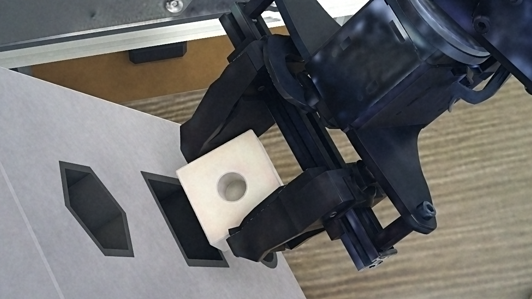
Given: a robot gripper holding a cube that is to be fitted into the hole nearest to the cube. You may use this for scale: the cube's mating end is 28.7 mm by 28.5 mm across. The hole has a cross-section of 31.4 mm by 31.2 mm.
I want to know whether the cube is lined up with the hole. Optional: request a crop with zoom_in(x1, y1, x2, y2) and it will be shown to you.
zoom_in(100, 99, 300, 299)
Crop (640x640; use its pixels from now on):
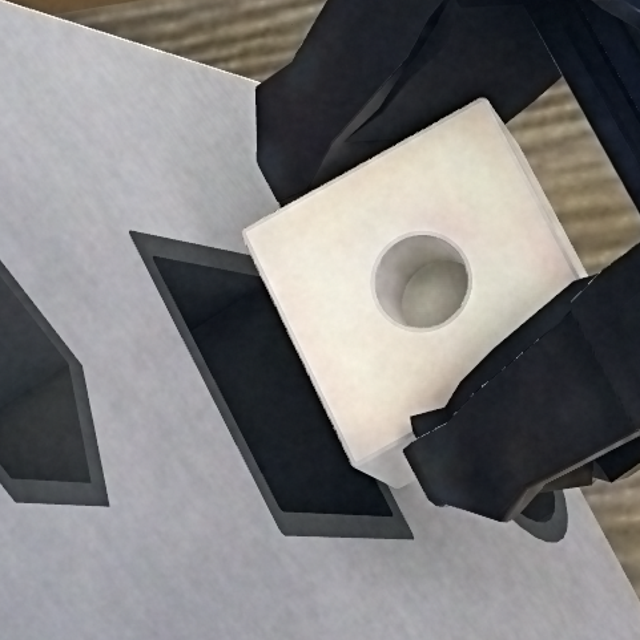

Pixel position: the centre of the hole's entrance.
[275, 389]

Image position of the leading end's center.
[316, 365]

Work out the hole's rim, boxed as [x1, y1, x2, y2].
[150, 255, 394, 516]

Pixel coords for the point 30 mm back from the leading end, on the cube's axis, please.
[559, 236]

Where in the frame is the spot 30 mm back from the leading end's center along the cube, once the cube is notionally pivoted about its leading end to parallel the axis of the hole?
[542, 223]

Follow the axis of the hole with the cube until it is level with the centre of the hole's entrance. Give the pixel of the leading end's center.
[276, 391]

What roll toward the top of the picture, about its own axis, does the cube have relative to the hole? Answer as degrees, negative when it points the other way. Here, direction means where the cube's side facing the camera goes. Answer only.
-4

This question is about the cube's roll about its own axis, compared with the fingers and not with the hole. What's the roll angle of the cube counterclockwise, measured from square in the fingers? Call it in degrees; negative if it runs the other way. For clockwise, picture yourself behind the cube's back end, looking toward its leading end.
6

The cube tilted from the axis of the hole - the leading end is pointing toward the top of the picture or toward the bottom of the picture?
Up

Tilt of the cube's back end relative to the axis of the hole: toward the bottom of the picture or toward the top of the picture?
Down

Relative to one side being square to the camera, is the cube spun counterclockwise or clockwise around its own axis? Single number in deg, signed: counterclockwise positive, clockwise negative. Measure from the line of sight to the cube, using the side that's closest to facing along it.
-11

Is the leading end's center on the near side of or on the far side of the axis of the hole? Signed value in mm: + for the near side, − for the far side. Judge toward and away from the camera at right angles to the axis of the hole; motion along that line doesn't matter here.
0

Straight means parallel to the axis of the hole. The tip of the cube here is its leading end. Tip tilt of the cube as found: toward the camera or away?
As found, the tip is tilted 12° toward the camera.

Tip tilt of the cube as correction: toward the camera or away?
As correction, the tip should be tilted 12° away from the camera.

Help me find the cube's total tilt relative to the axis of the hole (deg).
13°
